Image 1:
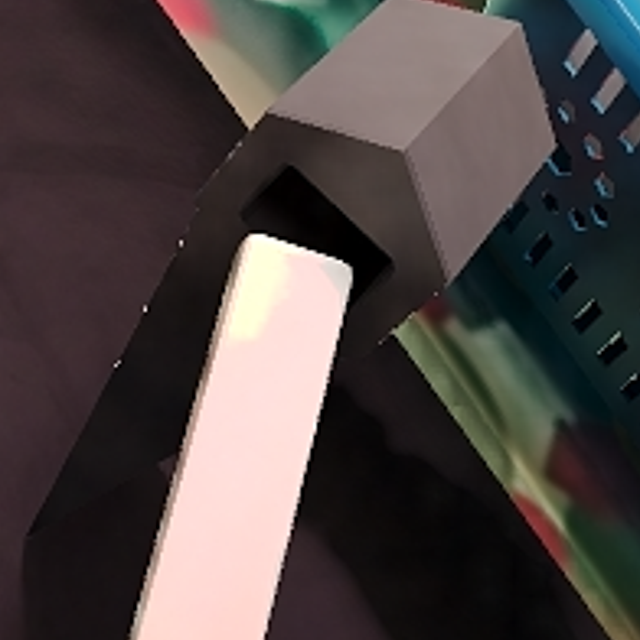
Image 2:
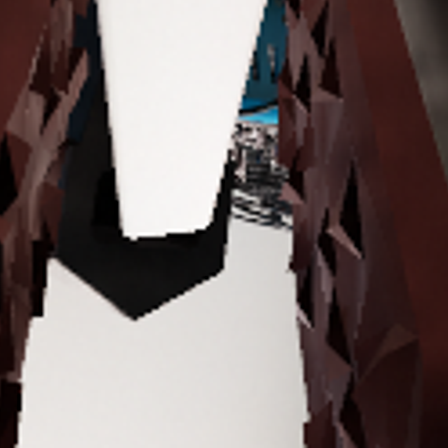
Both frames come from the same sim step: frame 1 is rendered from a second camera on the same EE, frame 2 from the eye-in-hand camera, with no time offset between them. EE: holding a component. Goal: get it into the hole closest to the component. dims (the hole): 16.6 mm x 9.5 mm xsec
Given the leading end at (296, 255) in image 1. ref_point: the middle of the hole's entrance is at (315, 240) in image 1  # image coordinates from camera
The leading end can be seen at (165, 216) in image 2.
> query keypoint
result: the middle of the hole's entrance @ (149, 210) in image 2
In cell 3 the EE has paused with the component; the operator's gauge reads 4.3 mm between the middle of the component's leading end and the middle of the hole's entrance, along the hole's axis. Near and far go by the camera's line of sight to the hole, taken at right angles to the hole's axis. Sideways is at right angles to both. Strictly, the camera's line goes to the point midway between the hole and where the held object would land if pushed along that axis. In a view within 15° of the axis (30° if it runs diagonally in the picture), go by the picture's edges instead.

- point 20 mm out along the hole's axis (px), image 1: (228, 335)
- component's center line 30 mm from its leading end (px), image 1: (228, 516)
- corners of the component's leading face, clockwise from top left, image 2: (119, 203), (206, 192), (210, 228), (123, 240)
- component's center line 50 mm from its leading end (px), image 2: (170, 131)
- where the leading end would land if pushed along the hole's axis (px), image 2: (152, 211)
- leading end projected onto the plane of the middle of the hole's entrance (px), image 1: (313, 236)
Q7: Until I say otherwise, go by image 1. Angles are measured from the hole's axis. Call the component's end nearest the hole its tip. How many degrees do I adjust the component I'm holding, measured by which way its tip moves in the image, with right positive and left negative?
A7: 24°
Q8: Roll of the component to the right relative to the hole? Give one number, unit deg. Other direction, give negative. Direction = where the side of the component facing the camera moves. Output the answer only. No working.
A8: -11
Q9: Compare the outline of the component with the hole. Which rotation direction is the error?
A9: Counterclockwise
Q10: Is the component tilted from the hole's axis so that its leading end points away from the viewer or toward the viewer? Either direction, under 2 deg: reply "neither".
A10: toward
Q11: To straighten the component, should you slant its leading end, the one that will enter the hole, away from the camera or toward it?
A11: away
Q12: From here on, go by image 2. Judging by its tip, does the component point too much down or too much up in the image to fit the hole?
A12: down
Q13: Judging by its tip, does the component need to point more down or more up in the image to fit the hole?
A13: up
